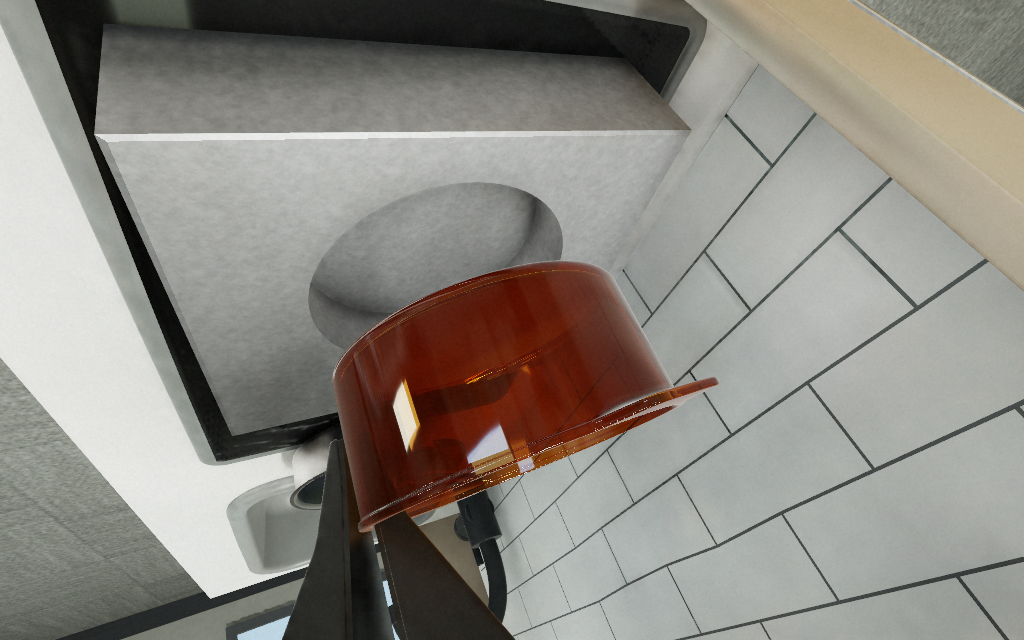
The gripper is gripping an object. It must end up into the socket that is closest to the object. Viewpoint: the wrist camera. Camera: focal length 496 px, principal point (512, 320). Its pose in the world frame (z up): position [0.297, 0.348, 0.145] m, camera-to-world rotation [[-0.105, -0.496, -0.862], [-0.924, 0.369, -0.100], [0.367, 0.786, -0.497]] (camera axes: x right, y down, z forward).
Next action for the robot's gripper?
Swing the object's tail end 12° nearer to the camera, pivoting on its leading end. Move the object 3.6 mm to the left and 13.2 mm further from the camera. Then push it straight in.
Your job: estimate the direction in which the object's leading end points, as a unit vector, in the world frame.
[0.21, -0.03, -0.98]
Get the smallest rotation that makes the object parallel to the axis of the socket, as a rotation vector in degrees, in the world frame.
[2, 12, 0]
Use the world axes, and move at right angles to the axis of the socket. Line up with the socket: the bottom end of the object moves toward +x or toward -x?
-x
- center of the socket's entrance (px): (445, 286)
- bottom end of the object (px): (477, 333)
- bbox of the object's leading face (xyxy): [332, 255, 607, 390]
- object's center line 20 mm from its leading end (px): (502, 400)
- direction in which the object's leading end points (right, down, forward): [-0.36, -0.88, 0.31]
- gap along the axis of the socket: 29.0 mm
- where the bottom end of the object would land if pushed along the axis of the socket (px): (446, 258)
